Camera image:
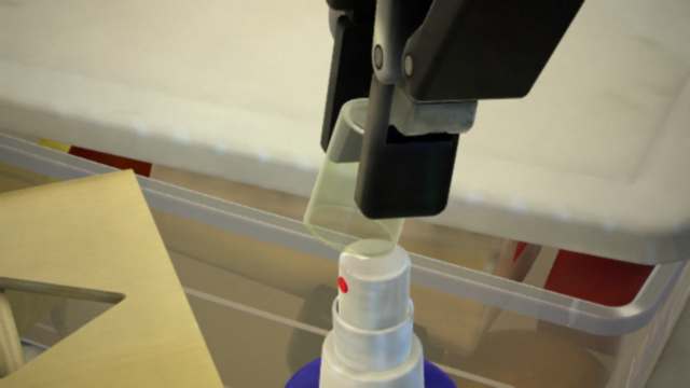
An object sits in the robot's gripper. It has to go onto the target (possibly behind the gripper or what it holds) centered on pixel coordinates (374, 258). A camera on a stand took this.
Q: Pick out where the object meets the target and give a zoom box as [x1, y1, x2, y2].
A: [260, 180, 450, 370]
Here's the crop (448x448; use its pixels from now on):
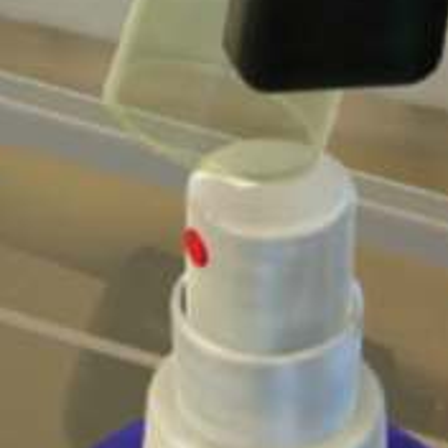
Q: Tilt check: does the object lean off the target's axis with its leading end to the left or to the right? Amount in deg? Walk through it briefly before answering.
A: Leading end at [213, 123]
10 mm back along its center line: [239, 41]
If it were straight, that would be at [213, 47]
The difference has a component of 26.2 px to the right
At about 9.6 px/mm, that's 26.2 / 9.6 = 2.7 mm
Its top leans asin(2.7 / 10) = 16° that way, so its leading end points to the left
So: 16° left
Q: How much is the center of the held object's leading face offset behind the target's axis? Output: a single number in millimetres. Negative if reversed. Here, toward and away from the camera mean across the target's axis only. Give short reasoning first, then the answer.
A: Leading end at [213, 123], target at [271, 184]
Gap along the axis ≈ 12.5 mm
Pushed straight on, it lands at [212, 215]
Its miss has a component of 31.4 px toward the viewer
Scale that way ≈ 5.84 px/mm
Offset = 31.4 / 5.84 = 5.4 mm
So: -5.4
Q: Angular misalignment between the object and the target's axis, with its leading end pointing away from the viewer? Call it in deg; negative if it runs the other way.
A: -10
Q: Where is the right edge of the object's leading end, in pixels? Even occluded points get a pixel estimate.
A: [322, 151]
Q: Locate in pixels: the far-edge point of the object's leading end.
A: [209, 69]
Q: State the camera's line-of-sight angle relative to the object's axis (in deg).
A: 63
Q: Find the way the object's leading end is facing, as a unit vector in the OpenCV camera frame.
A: [-0.28, 0.86, 0.44]
